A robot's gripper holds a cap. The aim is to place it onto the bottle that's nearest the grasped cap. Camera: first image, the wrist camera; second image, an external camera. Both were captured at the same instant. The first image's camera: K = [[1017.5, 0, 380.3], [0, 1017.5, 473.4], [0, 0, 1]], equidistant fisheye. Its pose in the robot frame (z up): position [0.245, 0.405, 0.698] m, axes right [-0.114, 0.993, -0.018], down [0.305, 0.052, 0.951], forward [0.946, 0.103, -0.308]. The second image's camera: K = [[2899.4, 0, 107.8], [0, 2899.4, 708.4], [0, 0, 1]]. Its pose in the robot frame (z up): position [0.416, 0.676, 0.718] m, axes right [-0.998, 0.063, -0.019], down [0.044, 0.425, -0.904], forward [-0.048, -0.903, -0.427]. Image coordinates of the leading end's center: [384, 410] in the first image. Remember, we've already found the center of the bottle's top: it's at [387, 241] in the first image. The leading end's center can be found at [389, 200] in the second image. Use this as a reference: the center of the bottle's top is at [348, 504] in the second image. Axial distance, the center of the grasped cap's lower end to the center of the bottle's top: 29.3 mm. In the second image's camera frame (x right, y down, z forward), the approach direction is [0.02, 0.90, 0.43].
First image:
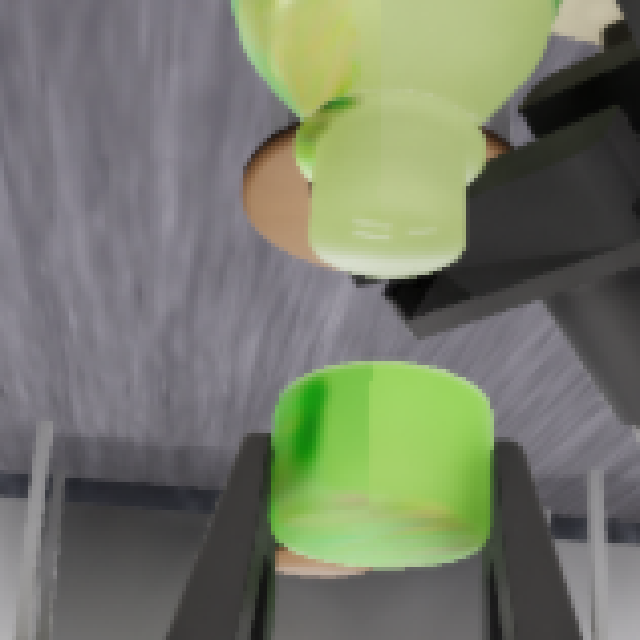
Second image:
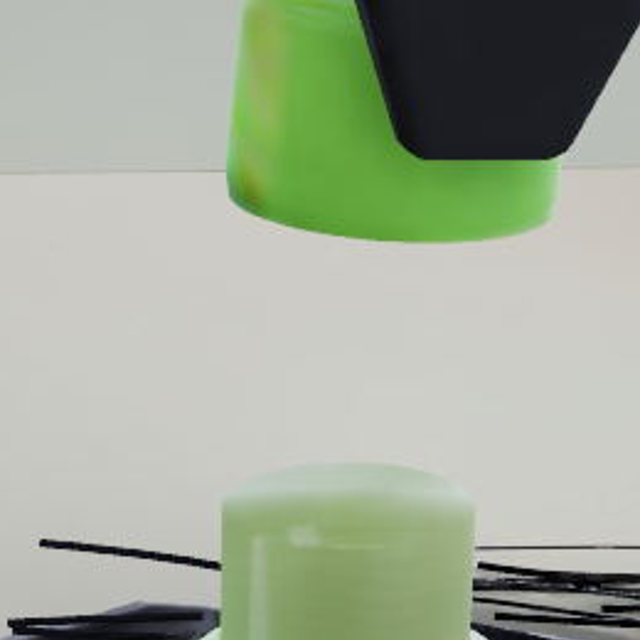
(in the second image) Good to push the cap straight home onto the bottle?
Not yet. Tilt the cap's rear end 3° left, pivoting on its leading end. Move the cap 3.2 mm left and 0.9 mm closer to the camera. Then slide it straight on.
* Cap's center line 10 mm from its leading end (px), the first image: [382, 477]
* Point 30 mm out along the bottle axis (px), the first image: [384, 423]
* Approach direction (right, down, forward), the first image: [0.02, -0.95, 0.31]
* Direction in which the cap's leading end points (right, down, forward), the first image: [0.03, -0.93, 0.37]
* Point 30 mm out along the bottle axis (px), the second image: [353, 196]
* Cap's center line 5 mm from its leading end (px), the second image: [394, 146]
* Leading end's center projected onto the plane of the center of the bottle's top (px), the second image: [382, 501]
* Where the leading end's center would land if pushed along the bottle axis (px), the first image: [387, 230]
